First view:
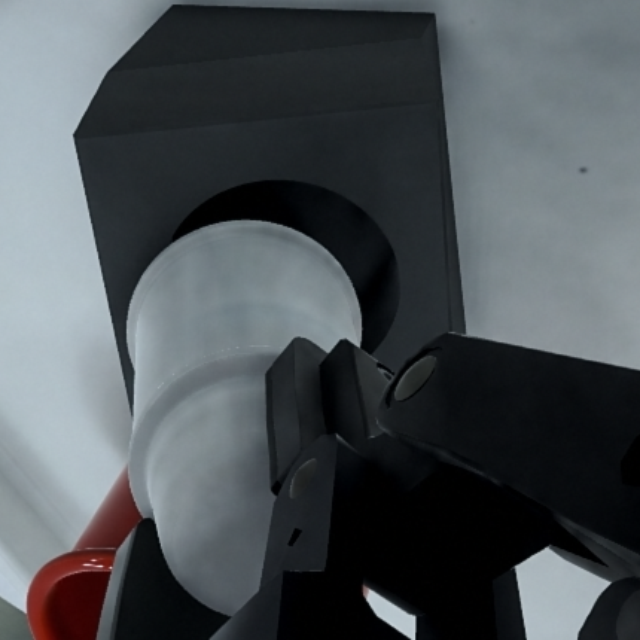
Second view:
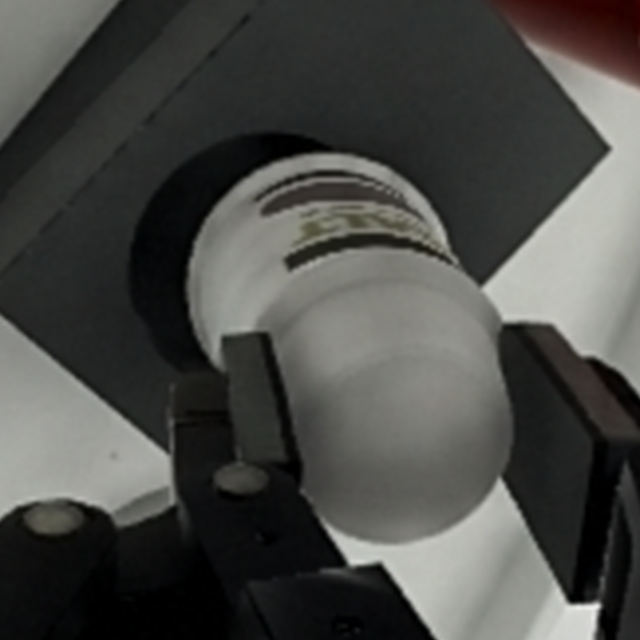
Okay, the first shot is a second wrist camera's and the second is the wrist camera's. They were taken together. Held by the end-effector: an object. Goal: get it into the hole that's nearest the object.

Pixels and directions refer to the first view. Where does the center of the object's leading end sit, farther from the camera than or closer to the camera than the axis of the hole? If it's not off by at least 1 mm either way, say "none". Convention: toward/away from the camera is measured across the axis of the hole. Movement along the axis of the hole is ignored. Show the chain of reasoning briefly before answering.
The first view: leading end at (243, 328), hole at (279, 289)
The second view: leading end at (320, 283), hole at (263, 266)
Let g be the gap along the axis, d the offset away from the first view's camera, and s the offset to the right in the first view
s ≈ -6.2 mm
In the first view it looks 8.1 mm out along the axis: 0.5 g + 0.87 d + 0.03 s = 8.1
In the second view it looks 5.5 mm across the axis (right is positive): 0.99 d + 0.11 s = 5.5
Solving: g = 5.7 mm, d = 6.2 mm
=> Farther

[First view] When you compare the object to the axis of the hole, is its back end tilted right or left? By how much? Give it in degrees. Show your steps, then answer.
Leading end at (243, 328)
50 mm back along its center line: (257, 470)
If it were straight, that would be at (224, 498)
The difference has a component of 30.1 px right
At about 6.48 px/mm, that's 30.1 / 6.48 = 4.6 mm
Its back end leans asin(4.6 / 50) = 5° that way, so its leading end points left
=> Right, 5 degrees

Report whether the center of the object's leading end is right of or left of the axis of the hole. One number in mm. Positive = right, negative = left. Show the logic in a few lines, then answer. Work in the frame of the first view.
Leading end at (243, 328), hole at (279, 289)
Gap along the axis ≈ 5.7 mm
Pushed straight in, it lands at (245, 313)
Its miss has a component of 31.3 px left
Scale that way ≈ 5.01 px/mm
Offset = 31.3 / 5.01 = 6.2 mm
=> -6.2

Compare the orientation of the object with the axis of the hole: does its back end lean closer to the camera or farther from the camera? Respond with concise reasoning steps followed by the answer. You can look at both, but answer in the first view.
Leading end at (243, 328)
50 mm back along its center line: (257, 470)
If it were straight, that would be at (224, 498)
The difference has a component of 29.6 px closer to the camera
At about 5.12 px/mm, that's 29.6 / 5.12 = 5.8 mm
Its back end leans asin(5.8 / 50) = 7° that way, so its leading end points farther from the camera
=> Closer
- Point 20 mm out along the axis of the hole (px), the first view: (275, 343)
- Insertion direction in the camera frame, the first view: [0.08, -0.43, 0.90]
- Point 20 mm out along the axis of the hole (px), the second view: (295, 303)
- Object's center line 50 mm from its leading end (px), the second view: (377, 394)
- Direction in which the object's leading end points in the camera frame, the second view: [-0.02, -0.31, 0.95]
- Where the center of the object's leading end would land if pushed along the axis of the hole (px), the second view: (310, 273)

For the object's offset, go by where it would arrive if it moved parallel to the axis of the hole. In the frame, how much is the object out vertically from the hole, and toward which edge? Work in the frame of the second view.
1.6 mm, toward the bottom edge

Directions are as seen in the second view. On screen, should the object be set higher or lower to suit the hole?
higher
